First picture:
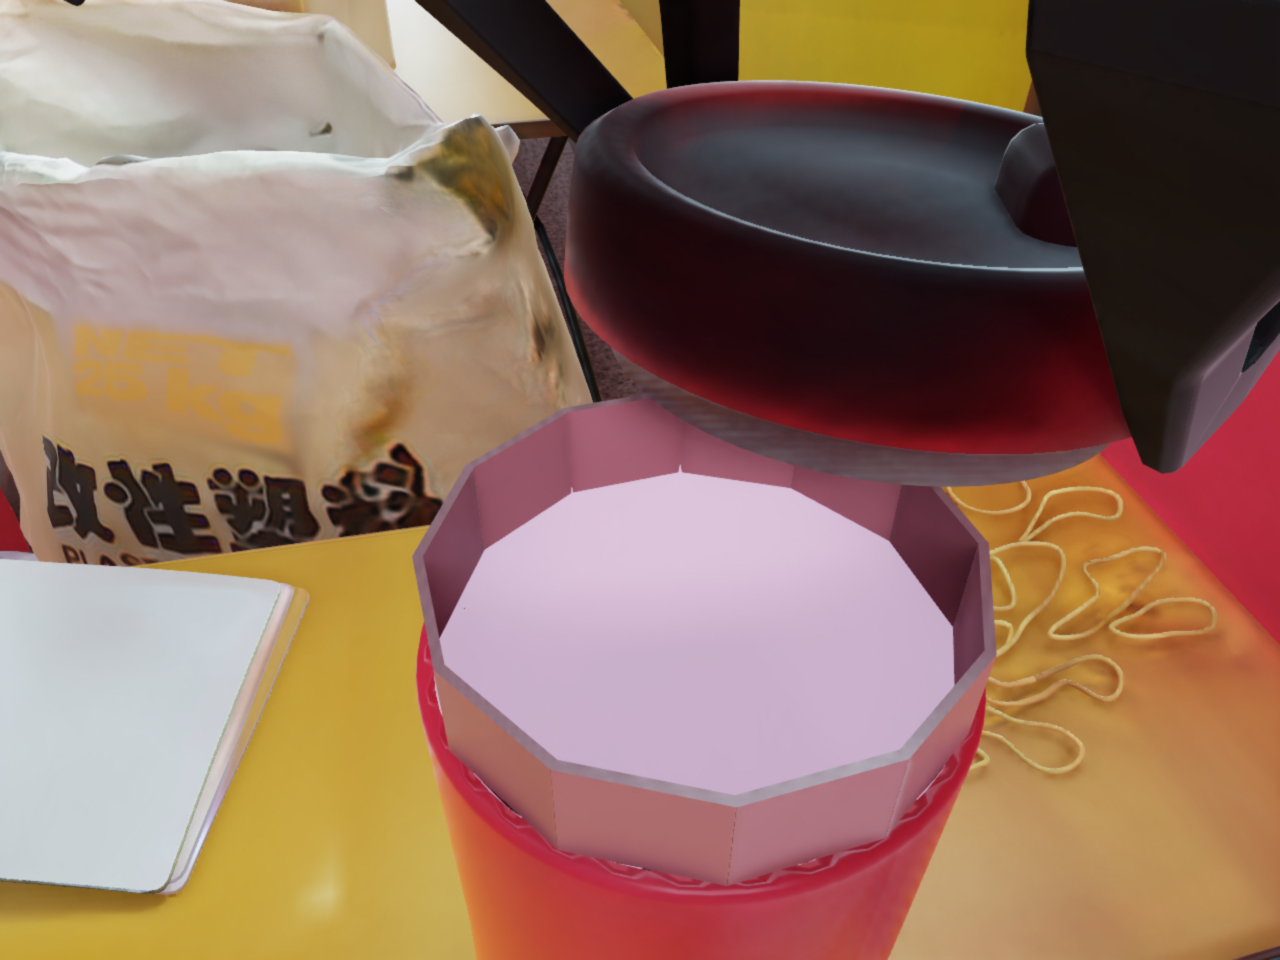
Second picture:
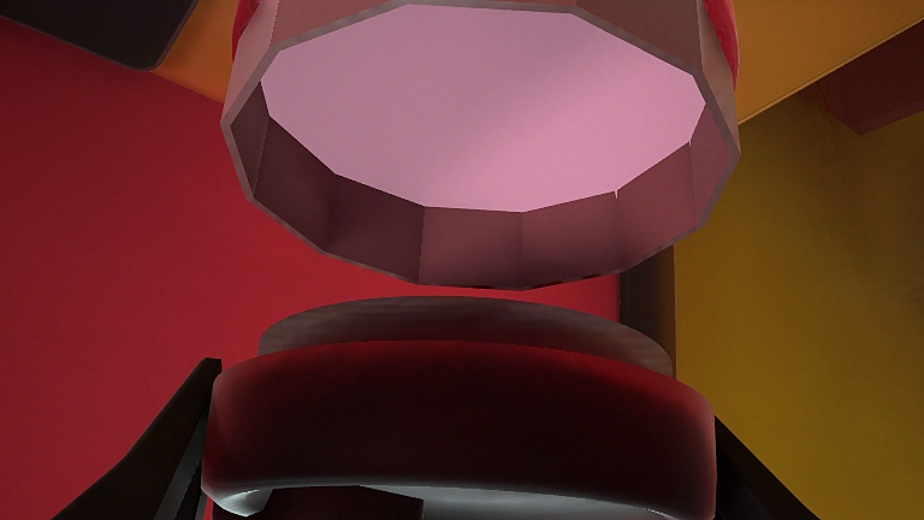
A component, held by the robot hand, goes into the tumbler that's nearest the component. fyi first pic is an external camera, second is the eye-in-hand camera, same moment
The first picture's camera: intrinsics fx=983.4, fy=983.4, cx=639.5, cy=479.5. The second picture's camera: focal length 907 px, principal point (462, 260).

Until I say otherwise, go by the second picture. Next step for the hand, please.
Swing the component's tail end 6.7 deg closer to the camera, pivoting on its leading end. Move the component 0.7 mm right and 33.3 mm closer to the camera. Then slide it straight in.
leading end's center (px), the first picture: (859, 345)
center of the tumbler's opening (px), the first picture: (703, 550)
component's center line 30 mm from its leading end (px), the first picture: (910, 131)
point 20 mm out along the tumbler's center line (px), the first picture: (710, 431)
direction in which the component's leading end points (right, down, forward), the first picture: [-0.09, 0.82, 0.56]
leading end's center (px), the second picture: (464, 363)
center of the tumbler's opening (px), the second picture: (477, 177)
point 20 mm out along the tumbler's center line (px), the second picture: (472, 293)
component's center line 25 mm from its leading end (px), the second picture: (455, 508)
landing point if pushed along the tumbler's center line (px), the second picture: (468, 276)
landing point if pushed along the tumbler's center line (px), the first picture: (843, 443)
